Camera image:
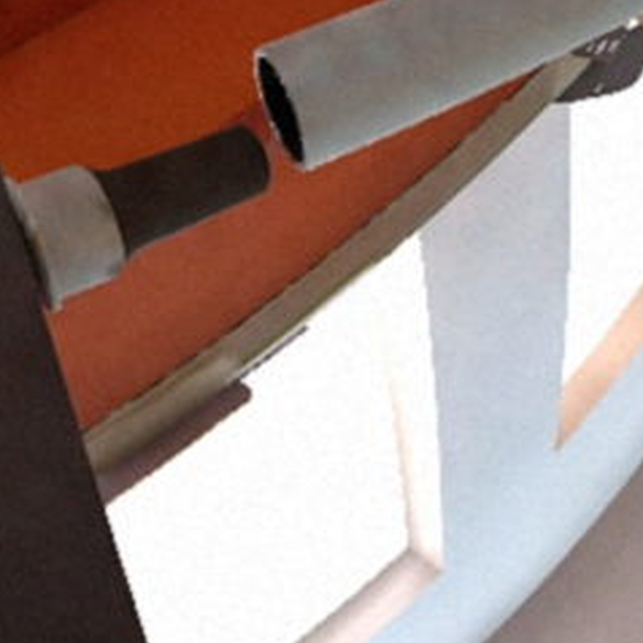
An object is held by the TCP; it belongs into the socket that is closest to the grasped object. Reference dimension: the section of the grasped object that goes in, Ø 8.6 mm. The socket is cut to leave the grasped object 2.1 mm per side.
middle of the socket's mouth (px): [279, 109]
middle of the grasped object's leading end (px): [253, 157]
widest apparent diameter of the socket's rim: 114 px
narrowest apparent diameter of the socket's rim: 25 px
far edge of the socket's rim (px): [269, 115]
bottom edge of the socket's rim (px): [300, 163]
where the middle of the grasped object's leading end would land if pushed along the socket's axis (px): [292, 141]
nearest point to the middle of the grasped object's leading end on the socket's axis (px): [241, 125]

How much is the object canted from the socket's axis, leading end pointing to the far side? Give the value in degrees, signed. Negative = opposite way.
+14

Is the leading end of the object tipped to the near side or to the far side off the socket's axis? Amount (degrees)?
far side, 14 deg

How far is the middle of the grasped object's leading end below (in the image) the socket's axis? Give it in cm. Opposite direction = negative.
+0.39

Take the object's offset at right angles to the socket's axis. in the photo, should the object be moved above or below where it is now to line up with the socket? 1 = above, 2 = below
1
